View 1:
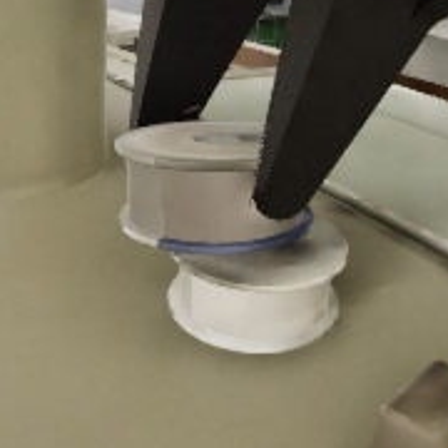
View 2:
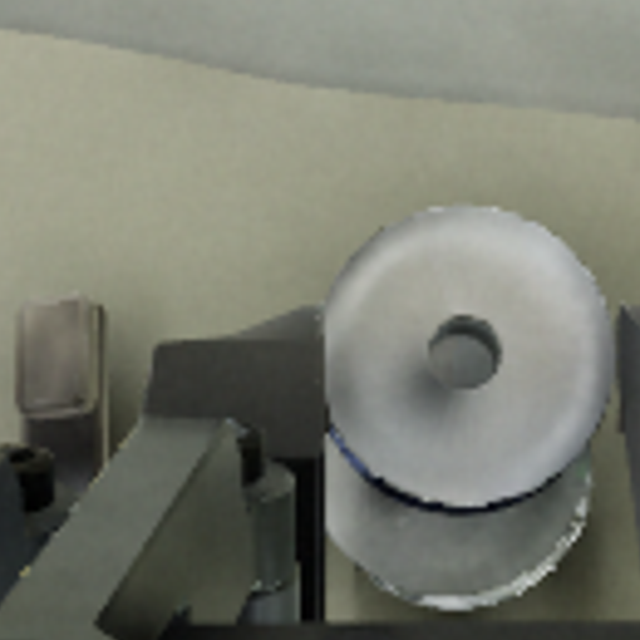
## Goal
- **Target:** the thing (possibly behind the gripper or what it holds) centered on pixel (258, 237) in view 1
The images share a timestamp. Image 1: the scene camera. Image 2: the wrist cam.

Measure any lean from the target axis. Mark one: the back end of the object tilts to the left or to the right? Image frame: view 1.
left

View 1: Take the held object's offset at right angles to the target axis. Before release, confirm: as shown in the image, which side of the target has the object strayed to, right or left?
Left

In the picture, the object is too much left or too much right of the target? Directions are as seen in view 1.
Too much left

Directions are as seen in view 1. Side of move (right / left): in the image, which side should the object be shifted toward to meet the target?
Right

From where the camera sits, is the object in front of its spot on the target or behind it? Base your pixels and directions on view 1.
in front

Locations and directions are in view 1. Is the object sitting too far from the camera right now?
No

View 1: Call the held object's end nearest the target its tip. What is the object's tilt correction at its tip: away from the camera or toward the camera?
The tip needs 6° away from the camera.

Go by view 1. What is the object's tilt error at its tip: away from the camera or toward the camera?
The tip is off by 6° toward the camera.

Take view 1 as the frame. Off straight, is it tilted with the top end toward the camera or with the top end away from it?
Top away
